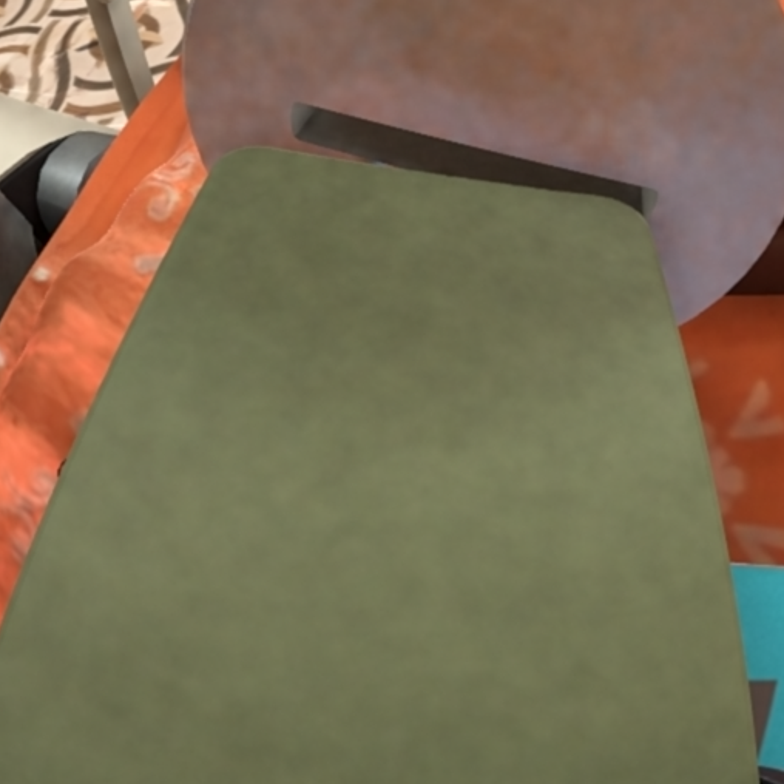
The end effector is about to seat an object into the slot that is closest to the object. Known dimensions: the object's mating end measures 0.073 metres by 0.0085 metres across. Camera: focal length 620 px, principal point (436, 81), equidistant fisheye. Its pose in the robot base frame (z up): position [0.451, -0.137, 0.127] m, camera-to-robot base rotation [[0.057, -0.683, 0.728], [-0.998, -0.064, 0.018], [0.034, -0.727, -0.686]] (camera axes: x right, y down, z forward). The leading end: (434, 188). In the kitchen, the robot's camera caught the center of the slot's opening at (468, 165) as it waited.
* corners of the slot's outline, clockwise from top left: (290, 99), (661, 190), (645, 226), (291, 138)
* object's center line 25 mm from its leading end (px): (422, 301)
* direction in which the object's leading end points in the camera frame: [0.06, -0.49, 0.87]
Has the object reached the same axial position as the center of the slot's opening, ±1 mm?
no
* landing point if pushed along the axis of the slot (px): (452, 141)
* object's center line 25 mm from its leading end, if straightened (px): (390, 296)
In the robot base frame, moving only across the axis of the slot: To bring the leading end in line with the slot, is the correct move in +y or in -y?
-y
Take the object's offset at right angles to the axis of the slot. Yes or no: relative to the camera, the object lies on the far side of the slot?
No
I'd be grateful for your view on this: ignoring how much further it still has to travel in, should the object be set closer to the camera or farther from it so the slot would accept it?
farther
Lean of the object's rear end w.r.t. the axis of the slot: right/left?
right
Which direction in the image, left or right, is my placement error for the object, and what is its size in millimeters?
Left, 4.4 mm
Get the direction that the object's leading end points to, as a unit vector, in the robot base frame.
[0.97, -0.01, -0.23]
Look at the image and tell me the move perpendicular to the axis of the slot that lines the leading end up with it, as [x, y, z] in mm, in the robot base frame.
[-1.8, -3.3, -4.7]
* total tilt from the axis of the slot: 10°
